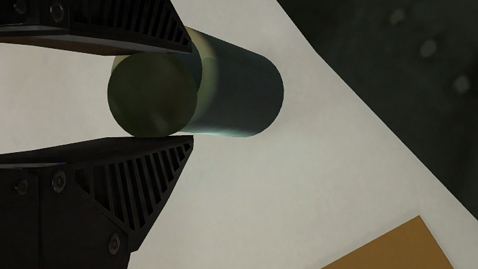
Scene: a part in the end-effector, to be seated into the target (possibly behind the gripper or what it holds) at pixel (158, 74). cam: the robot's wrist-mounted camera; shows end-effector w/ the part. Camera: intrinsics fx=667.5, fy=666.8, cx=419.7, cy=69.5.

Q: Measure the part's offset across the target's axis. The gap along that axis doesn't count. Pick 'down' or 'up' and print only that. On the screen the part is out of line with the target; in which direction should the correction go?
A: up
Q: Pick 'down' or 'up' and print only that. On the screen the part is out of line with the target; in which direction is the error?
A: down
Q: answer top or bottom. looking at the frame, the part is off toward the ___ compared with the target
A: bottom
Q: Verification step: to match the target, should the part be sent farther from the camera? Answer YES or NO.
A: YES
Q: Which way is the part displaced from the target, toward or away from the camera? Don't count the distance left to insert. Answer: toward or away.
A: toward
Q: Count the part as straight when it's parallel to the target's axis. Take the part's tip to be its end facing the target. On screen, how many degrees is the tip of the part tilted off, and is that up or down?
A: 13°, up
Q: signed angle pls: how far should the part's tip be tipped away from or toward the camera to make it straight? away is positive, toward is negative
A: -3°
